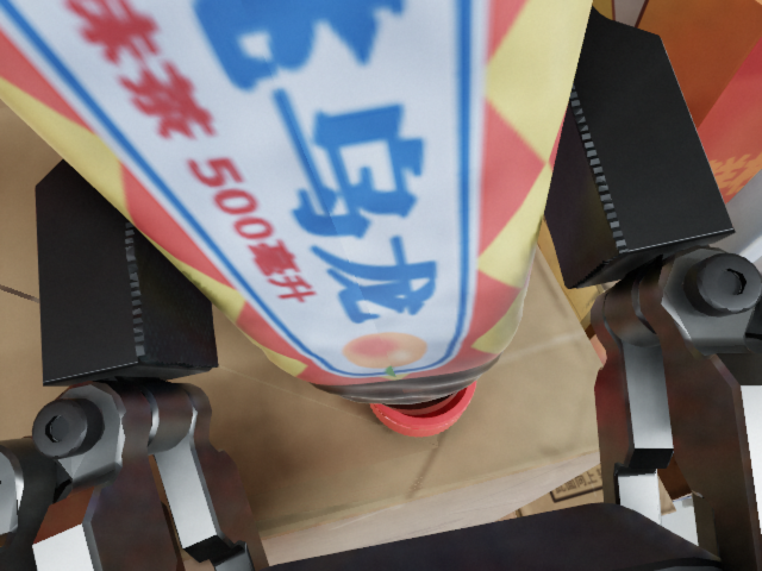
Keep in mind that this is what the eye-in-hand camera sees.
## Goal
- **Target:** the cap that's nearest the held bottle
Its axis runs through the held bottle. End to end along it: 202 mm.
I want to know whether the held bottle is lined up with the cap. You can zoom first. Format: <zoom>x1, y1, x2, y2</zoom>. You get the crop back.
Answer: <zoom>190, 80, 610, 500</zoom>
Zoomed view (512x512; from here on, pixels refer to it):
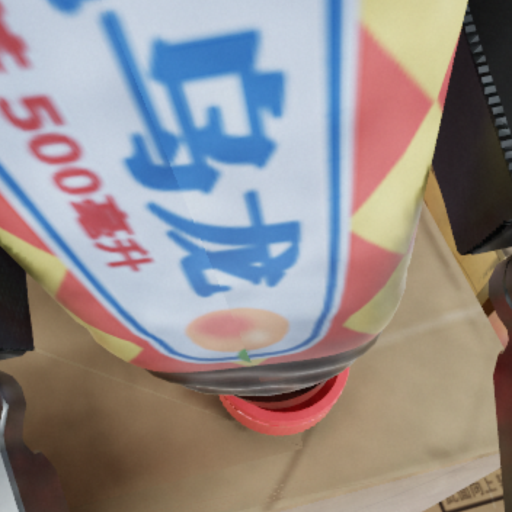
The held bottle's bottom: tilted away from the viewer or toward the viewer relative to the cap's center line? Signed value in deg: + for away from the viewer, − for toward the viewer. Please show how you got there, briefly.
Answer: Bottom at [275, 348]
50 mm back along its center line: [250, 263]
If it were straight, that would be at [294, 255]
The difference has a component of 15.2 px toward the viewer
At about 4.06 px/mm, that's 15.2 / 4.06 = 3.7 mm
Its back end leans asin(3.7 / 50) = 4° that way, so its bottom points away from the viewer
Answer: 4
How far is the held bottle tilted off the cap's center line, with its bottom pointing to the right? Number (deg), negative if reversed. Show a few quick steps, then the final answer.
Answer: Bottom at [275, 348]
50 mm back along its center line: [250, 263]
If it were straight, that would be at [294, 255]
The difference has a component of 40.8 px to the left
At about 4.79 px/mm, that's 40.8 / 4.79 = 8.5 mm
Its back end leans asin(8.5 / 50) = 10° that way, so its bottom points to the right
Answer: 10
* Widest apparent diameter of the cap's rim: 120 px
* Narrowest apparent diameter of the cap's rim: 109 px
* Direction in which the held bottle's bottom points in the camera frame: [0.16, 0.50, 0.85]
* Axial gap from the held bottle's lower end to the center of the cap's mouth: 4.8 mm
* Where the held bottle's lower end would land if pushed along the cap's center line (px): [273, 355]
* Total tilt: 11°
